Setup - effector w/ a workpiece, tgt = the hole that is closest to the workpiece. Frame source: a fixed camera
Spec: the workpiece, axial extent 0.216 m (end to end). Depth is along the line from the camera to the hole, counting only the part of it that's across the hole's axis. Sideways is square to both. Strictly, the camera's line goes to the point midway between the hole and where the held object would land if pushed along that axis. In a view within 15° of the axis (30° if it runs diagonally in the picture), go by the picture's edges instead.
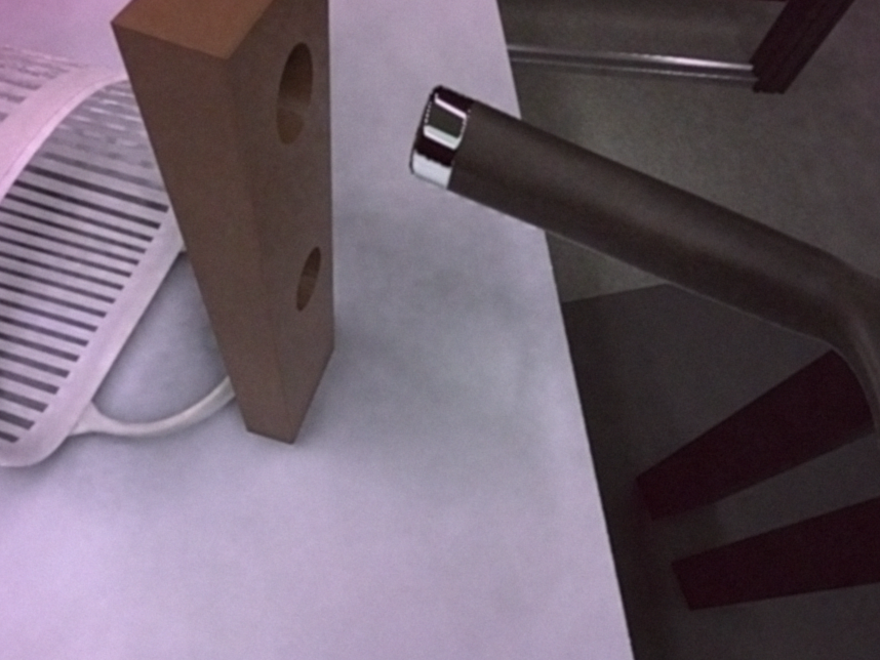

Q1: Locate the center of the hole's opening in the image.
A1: [295, 95]
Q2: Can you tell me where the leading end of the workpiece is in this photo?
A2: [420, 128]
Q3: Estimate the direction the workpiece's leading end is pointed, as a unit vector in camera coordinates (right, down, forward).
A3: [-0.94, -0.33, -0.10]
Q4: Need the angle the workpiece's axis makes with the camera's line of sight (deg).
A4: 85°
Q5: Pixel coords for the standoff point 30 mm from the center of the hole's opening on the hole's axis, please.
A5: [432, 138]
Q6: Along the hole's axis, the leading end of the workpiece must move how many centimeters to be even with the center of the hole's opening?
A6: 2.7 cm
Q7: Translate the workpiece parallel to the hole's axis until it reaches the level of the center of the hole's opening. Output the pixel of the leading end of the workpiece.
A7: [293, 88]
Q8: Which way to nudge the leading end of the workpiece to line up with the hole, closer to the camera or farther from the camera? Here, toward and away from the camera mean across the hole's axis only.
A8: farther
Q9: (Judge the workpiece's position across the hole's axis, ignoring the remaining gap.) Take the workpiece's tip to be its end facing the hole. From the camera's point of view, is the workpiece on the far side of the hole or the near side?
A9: The near side
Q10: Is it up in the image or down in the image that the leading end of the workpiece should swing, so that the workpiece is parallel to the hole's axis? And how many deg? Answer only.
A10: down, 3°
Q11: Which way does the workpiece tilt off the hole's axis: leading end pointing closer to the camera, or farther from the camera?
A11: closer
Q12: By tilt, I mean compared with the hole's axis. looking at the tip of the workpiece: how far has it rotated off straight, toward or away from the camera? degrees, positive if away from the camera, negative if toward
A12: -3°
